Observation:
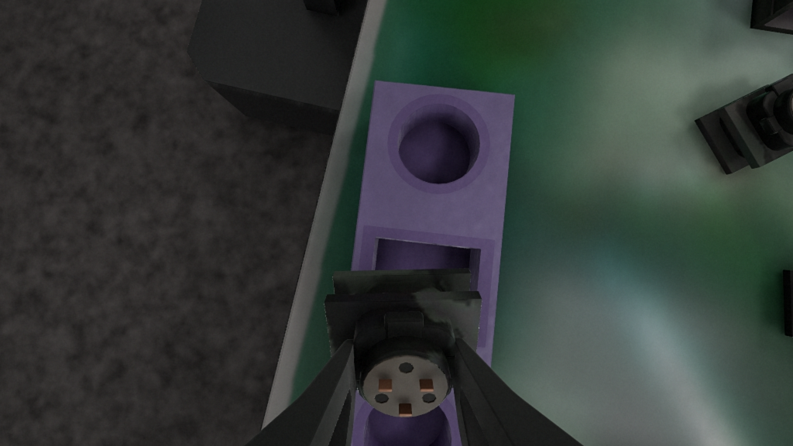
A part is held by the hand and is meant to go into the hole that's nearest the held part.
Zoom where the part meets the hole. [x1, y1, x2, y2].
[230, 186, 490, 446]
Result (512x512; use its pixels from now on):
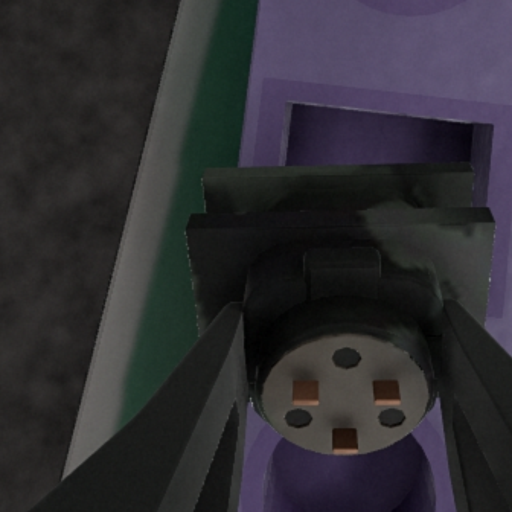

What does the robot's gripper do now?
Swing the part's back end 27 degrees up in the image, pivoting on its leading end. Turn it 8 degrees clockwise, as seen from its back end. Shift the part 0.0109 m right and 0.0076 m up in the image. Then push it straight in.

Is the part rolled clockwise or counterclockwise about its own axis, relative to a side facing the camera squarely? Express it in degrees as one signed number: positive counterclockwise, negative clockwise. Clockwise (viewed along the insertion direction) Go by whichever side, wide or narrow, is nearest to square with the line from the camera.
-1
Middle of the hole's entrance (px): x=380, y=195
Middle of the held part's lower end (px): x=338, y=248
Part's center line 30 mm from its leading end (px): x=344, y=368
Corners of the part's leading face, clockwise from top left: x=204, y=167, x=470, y=161, x=457, y=321, x=222, y=326
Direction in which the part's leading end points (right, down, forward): [-0.01, -0.39, 0.92]

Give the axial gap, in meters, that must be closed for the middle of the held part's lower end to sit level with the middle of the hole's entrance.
Hard to tell from nearly end-on: roughly 0.0220 to 0.0390 m. A side view would settle it.
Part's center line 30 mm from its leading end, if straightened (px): x=339, y=287
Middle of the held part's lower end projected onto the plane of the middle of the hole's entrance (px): x=338, y=225
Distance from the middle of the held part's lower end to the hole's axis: 0.0132 m
